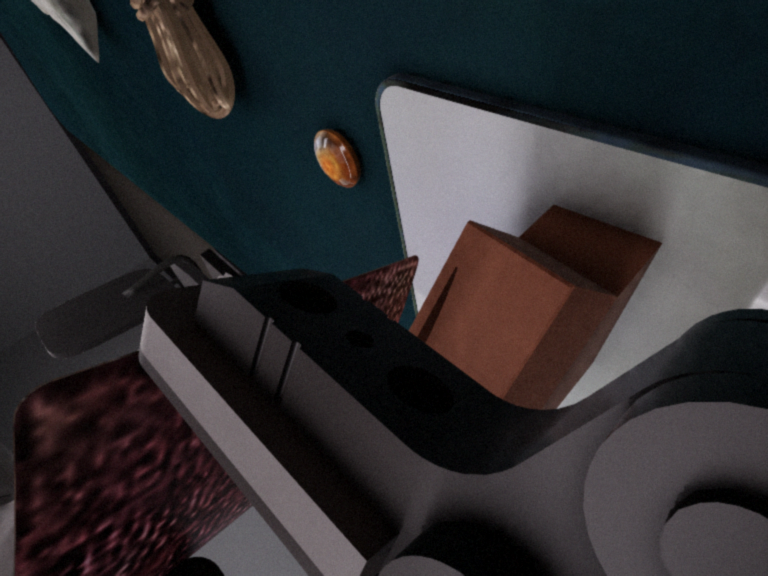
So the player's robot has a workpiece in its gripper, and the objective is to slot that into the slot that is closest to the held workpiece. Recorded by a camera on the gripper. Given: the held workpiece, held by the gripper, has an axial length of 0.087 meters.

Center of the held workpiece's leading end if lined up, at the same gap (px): [385, 359]
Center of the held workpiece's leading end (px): [384, 348]
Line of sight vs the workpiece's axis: 35°
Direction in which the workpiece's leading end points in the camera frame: [0.49, -0.21, 0.85]
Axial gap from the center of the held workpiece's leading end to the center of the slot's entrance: 9.9 mm
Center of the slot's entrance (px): [410, 359]

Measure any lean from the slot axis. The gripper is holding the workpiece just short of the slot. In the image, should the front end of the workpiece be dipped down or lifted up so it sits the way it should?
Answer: down

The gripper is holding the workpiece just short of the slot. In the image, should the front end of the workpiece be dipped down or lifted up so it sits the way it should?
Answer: down

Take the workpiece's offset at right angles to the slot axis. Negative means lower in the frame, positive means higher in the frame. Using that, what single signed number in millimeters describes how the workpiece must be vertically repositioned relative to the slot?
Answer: -2.8 mm

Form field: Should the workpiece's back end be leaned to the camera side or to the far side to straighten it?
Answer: The back end should be leaned 14° to the far side.

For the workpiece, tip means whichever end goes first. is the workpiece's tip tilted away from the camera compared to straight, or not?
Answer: yes
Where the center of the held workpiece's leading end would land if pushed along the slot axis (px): [408, 349]

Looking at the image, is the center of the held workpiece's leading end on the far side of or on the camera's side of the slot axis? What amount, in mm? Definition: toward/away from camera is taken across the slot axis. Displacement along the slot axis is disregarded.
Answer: 0.6 mm to the far side
